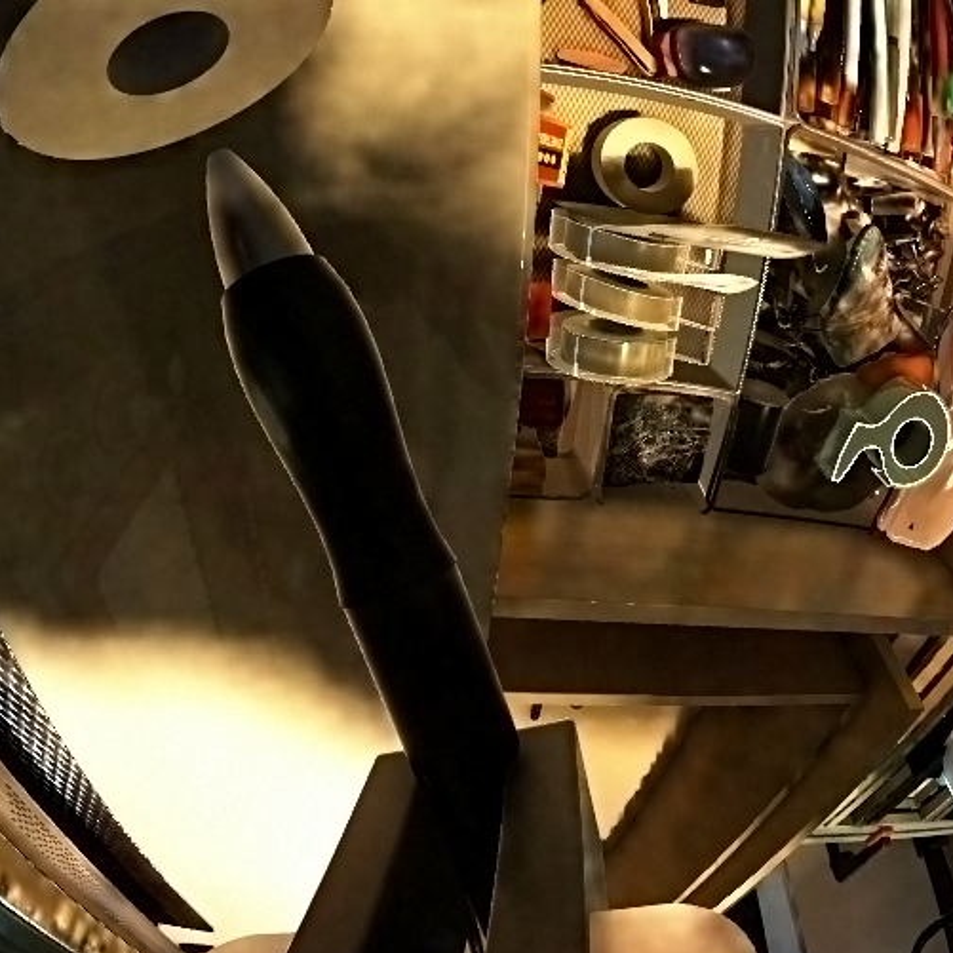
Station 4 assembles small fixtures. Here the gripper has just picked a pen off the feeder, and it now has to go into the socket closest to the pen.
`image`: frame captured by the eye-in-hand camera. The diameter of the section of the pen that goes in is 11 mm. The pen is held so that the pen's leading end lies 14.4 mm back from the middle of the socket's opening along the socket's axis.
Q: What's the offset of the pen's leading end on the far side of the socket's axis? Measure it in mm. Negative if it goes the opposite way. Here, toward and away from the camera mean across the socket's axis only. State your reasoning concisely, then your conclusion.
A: Leading end at [218, 154], socket at [168, 55]
Gap along the axis ≈ 14.4 mm
Pushed straight in, it lands at [173, 65]
Its miss has a component of 11.5 px away from the camera
Scale that way ≈ 5.16 px/mm
Offset = 11.5 / 5.16 = 2.2 mm
Final answer: 2.2
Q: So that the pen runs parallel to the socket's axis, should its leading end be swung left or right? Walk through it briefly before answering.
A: Leading end at [218, 154]
50 mm back along its center line: [402, 600]
If it were straight, that would be at [417, 587]
The difference has a component of 18.5 px left
At about 10.14 px/mm, that's 18.5 / 10.14 = 1.8 mm
Its tail end leans asin(1.8 / 50) = 2° that way, so its leading end points right
Final answer: left
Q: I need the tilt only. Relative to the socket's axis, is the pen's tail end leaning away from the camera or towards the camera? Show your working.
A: If it were straight, the pen would be seen about 60° from end-on
It's seen about 57° from end-on
Its tail end leans 60 - 57 = 3° towards the camera, so its leading end points away from the camera
Final answer: towards
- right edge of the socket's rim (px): [228, 29]
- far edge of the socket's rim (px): [184, 85]
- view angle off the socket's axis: 49 deg
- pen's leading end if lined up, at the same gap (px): [214, 144]
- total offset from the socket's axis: 2.2 mm
